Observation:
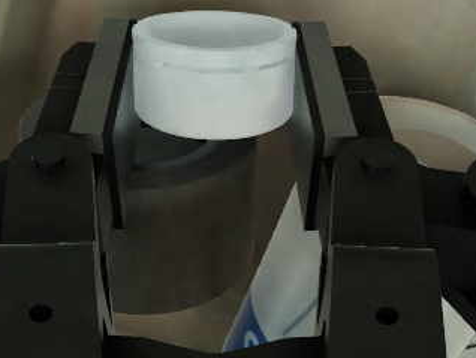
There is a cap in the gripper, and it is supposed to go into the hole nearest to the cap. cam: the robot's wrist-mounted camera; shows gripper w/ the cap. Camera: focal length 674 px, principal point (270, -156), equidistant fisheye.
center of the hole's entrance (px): (137, 123)
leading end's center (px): (213, 111)
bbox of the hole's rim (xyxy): [61, 89, 214, 163]
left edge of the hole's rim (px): (62, 120)
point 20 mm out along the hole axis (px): (134, 35)
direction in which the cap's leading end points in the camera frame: [-0.03, 1.00, -0.03]
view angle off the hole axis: 60°
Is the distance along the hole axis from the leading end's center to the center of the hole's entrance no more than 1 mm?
no
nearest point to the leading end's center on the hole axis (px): (136, 91)
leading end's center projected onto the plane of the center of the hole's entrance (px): (213, 143)
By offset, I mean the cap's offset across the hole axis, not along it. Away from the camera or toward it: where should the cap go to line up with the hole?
Away from it
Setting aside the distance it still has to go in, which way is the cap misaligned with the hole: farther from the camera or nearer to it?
Nearer
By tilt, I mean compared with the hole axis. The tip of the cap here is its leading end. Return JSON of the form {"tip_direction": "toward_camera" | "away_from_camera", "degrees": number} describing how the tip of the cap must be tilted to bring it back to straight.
{"tip_direction": "away_from_camera", "degrees": 7}
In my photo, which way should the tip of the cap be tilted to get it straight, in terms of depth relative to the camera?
Away from the camera
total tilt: 7°
